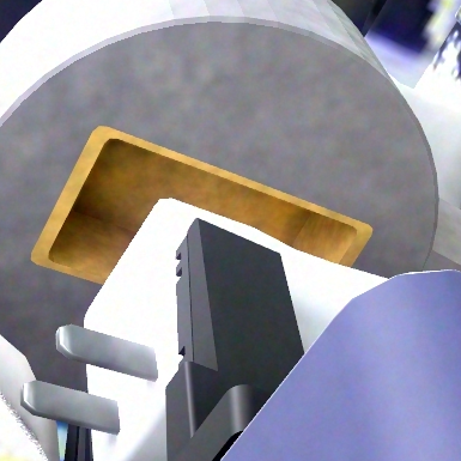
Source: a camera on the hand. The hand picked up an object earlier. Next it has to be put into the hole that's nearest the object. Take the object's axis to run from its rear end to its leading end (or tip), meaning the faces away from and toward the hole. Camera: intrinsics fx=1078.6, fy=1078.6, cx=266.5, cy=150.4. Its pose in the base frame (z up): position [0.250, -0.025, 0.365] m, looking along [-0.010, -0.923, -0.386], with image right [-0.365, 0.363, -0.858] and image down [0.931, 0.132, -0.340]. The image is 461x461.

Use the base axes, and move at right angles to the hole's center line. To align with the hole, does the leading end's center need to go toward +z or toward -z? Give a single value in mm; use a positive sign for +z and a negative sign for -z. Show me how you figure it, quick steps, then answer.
Move to the right ≈ -8.4 mm, along [-0.60, 0.26, -0.75]
Move further from the camera ≈ 9.3 mm, along [0.69, -0.30, -0.66]
z: -8.4 × -0.75 + 9.3 × -0.66 = 0.2 mm
Answer: 0.2

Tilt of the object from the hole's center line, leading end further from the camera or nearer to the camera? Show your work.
If it were straight, the object would be seen about 39° from end-on
It's seen about 45° from end-on
Its rear end leans 45 - 39 = 6° further from the camera, so its leading end points nearer to the camera
Answer: nearer

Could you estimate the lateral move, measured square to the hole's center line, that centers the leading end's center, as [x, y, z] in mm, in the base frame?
[11.5, -4.9, 0.2]

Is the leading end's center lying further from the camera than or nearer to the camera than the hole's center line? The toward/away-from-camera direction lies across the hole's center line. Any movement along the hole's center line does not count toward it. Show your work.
Leading end at [265, 301], hole at [207, 243]
Gap along the axis ≈ 37.2 mm
Pushed straight in, it lands at [233, 200]
Its miss has a component of 34.4 px nearer to the camera
Scale that way ≈ 3.69 px/mm
Offset = 34.4 / 3.69 = 9.3 mm
Answer: nearer

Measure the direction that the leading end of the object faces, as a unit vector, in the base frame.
[-0.47, -0.88, 0.05]

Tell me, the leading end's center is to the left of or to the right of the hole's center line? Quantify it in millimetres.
right, 8.4 mm

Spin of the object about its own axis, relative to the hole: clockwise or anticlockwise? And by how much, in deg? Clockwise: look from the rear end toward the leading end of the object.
clockwise, 2 deg

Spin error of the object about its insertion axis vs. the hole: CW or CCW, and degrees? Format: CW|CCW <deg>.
CW 2

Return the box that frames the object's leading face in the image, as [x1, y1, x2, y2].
[81, 190, 437, 392]

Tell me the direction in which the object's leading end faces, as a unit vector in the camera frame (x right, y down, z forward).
[-0.19, -0.57, 0.80]
